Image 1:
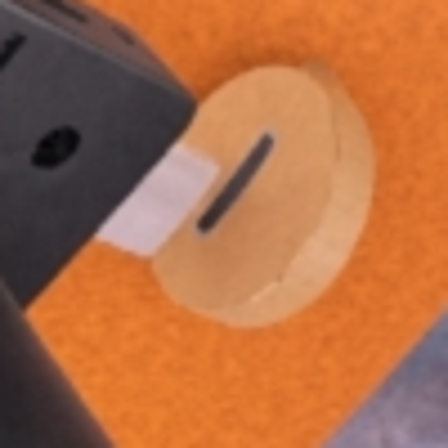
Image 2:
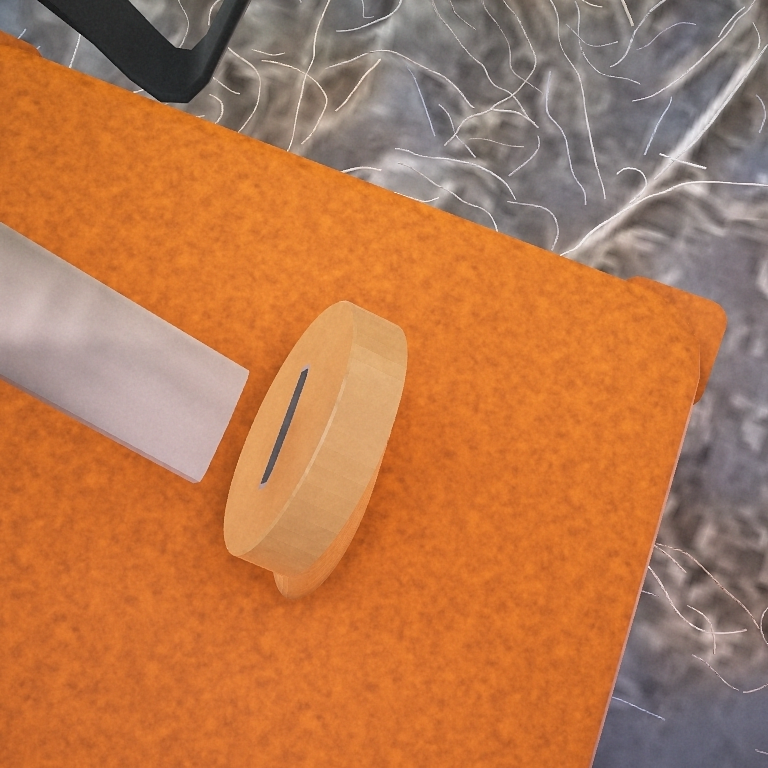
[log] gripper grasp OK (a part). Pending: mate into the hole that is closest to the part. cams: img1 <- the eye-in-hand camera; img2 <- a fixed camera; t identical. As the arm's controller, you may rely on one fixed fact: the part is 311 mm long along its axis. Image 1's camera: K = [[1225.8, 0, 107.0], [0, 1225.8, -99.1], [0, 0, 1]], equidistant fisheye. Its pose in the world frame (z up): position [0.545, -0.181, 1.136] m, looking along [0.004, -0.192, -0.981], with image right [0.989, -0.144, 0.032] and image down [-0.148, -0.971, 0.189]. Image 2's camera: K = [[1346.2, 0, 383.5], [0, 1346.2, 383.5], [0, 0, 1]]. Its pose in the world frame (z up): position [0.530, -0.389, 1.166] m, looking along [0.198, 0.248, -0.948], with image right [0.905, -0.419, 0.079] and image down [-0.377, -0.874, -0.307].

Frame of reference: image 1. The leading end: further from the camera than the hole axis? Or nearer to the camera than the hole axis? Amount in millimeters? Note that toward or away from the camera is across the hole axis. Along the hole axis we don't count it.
Nearer, 4.5 mm

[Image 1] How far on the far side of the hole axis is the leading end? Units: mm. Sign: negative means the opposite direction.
-4.5

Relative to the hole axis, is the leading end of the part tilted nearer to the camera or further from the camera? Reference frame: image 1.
Further
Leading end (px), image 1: (181, 210)
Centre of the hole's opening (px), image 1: (235, 185)
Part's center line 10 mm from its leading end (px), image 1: (154, 198)
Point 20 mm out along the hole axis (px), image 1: (176, 157)
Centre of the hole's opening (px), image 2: (285, 425)
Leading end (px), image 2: (223, 426)
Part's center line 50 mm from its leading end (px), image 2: (27, 311)
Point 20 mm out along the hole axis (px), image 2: (209, 390)
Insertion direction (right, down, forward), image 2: [0.86, 0.41, 0.30]
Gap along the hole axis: 15.5 mm
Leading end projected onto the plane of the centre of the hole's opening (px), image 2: (284, 453)
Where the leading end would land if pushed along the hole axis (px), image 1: (227, 231)

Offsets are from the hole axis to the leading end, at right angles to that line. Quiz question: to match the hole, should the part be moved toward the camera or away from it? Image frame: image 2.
Away from it

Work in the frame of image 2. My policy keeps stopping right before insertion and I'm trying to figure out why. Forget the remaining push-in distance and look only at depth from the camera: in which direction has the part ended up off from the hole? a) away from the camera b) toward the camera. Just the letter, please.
b

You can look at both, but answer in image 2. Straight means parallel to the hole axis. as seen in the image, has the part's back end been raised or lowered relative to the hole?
it's been raised.

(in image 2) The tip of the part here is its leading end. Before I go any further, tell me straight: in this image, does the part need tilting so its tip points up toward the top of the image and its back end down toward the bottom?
Yes

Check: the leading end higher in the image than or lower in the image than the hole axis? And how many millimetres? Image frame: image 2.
Lower, 6.2 mm

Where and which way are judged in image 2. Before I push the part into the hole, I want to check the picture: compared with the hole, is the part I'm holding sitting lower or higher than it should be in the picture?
lower
